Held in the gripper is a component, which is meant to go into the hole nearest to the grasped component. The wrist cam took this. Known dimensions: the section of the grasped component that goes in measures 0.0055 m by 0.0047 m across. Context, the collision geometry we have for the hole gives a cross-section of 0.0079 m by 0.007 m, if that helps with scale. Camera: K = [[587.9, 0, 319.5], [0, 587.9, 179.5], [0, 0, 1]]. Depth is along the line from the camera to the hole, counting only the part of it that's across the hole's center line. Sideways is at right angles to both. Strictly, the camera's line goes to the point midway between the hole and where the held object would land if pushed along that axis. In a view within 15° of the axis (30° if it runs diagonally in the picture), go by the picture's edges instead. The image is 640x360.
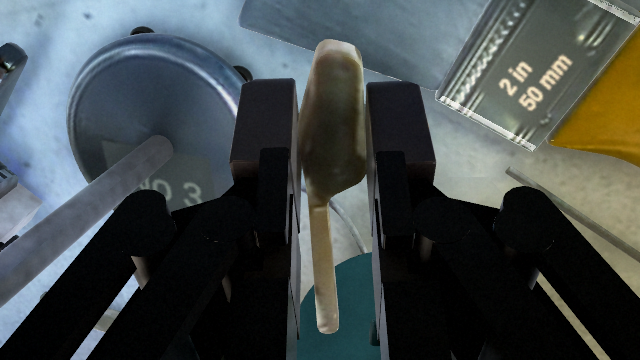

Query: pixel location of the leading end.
(328, 325)
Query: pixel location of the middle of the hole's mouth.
(382, 332)
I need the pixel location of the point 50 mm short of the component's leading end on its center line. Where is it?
(314, 136)
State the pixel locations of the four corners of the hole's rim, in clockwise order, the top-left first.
(370, 318), (396, 318), (394, 346), (368, 345)
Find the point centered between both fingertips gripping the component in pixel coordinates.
(331, 102)
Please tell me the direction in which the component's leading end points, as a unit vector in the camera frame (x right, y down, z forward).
[0.06, 0.79, 0.62]
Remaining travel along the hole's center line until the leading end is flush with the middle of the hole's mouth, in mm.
30.2 mm
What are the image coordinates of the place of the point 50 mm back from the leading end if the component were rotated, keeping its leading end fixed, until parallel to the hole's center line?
(258, 192)
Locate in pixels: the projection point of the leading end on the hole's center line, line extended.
(362, 278)
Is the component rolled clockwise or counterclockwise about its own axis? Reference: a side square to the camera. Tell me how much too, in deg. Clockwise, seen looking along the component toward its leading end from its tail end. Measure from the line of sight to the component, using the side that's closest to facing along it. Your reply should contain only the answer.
Clockwise, 2.7 degrees
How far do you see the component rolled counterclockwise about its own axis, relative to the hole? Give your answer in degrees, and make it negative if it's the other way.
9.3
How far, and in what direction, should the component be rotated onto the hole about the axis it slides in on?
9.3 degrees clockwise
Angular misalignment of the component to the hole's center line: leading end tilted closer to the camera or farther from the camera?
Closer
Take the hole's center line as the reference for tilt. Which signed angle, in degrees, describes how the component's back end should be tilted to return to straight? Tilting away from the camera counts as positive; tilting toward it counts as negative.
-9.8°
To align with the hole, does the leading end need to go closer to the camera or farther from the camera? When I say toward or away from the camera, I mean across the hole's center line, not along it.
Farther
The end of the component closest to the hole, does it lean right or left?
It leans left.
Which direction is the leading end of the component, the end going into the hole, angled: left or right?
left
